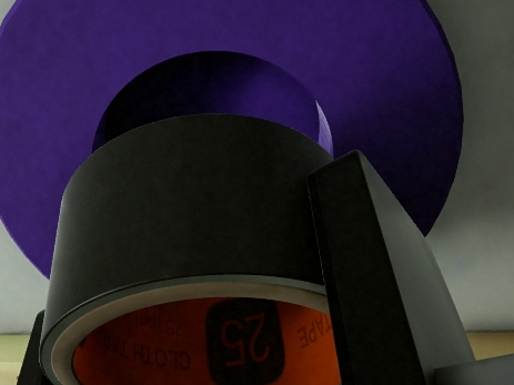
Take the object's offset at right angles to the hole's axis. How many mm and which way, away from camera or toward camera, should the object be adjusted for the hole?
0.7 mm away from the camera.
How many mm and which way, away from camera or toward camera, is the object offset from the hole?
0.7 mm toward the camera.
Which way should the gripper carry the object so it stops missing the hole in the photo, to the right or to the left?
It should carry it to the right.
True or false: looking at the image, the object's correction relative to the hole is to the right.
True
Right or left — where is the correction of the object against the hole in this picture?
Right
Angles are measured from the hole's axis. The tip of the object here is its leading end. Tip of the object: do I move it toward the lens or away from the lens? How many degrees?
Away from the lens, 19°
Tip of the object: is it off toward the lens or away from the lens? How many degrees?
Toward the lens, 19°
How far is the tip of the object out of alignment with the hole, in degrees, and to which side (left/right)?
4 degrees, left
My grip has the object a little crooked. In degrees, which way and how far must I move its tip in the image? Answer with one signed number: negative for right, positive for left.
-4°
